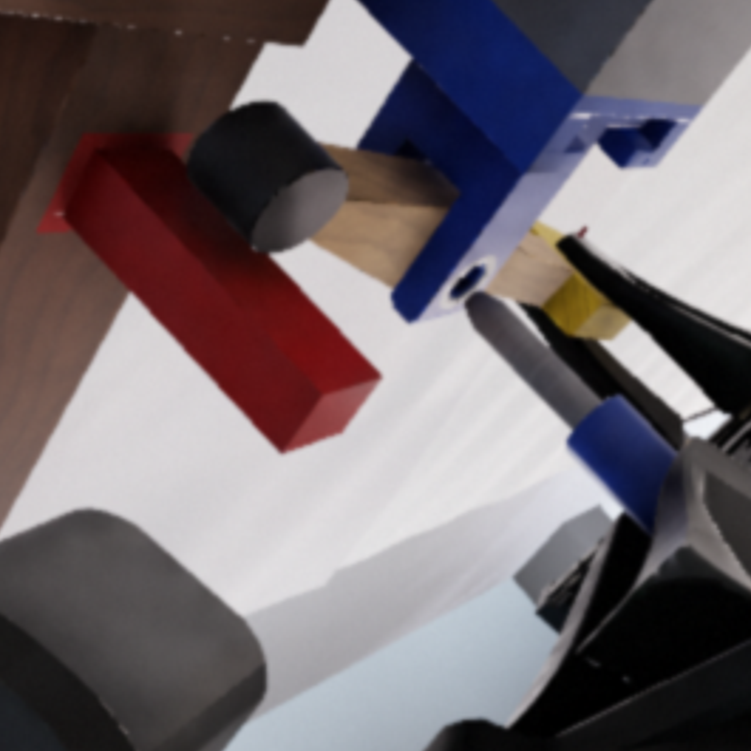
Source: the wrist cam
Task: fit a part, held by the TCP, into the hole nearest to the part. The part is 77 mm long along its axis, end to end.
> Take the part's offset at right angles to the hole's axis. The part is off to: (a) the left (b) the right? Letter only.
a
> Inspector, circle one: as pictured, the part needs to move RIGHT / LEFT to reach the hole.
Right
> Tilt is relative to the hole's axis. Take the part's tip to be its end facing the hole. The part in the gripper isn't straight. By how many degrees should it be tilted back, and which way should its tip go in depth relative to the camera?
3°, tip toward the camera
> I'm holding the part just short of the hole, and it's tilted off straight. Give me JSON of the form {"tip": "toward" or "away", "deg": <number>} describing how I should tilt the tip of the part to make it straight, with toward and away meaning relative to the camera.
{"tip": "toward", "deg": 3}
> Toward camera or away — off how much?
7.3 mm toward the camera.
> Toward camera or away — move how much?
7.3 mm away from the camera.
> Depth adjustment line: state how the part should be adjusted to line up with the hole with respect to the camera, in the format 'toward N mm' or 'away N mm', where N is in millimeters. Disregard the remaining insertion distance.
away 7.3 mm
